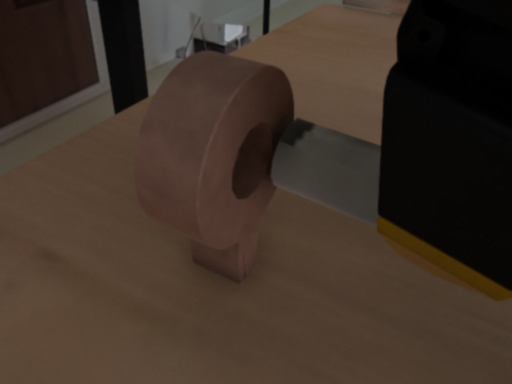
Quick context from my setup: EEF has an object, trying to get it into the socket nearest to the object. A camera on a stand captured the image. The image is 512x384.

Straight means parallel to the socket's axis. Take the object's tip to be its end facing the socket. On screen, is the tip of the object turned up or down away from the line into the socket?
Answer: up
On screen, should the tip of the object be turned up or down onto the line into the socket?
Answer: down
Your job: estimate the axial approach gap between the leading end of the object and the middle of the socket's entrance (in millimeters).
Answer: 4.1
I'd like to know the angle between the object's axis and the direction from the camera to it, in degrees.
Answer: 69
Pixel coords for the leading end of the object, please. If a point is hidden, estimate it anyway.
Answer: (288, 152)
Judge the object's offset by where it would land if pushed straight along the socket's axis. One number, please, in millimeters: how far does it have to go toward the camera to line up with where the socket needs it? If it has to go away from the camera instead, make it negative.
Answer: +19.0 mm
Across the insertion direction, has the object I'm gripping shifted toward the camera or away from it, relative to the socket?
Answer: It has shifted away from the camera.
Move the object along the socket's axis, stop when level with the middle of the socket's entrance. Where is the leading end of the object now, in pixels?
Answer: (278, 149)
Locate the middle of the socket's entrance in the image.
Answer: (253, 161)
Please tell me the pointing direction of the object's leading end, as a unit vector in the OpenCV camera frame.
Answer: [-0.84, -0.37, 0.39]
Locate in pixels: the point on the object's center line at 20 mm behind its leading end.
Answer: (337, 170)
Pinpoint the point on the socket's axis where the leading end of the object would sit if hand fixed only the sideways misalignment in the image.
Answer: (263, 165)
